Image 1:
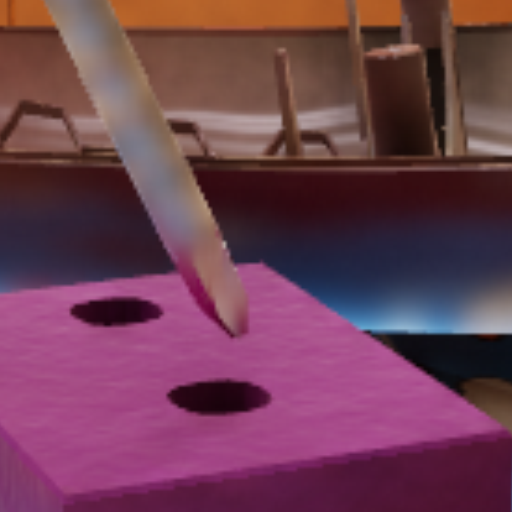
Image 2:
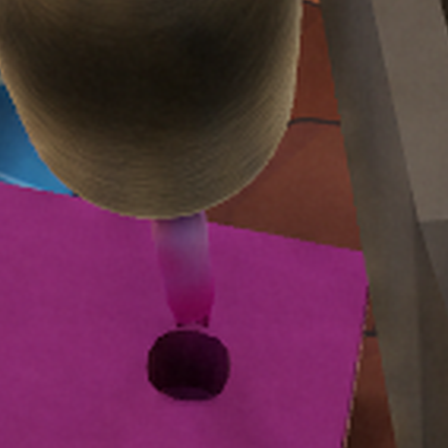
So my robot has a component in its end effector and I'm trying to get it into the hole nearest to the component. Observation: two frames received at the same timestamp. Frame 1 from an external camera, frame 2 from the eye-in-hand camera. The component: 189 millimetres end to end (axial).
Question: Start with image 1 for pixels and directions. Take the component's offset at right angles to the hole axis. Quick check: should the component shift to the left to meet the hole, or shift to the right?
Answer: It should shift to the left.
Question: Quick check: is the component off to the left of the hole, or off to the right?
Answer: It's off to the right.
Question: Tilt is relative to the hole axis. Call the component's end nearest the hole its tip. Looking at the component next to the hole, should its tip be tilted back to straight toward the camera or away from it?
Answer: Its tip should be tilted back toward the camera.
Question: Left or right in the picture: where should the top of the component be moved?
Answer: Right
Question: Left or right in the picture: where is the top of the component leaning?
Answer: Left
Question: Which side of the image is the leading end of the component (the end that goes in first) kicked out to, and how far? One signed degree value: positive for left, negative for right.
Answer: -23°
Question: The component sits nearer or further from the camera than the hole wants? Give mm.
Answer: Further, 0.7 mm.
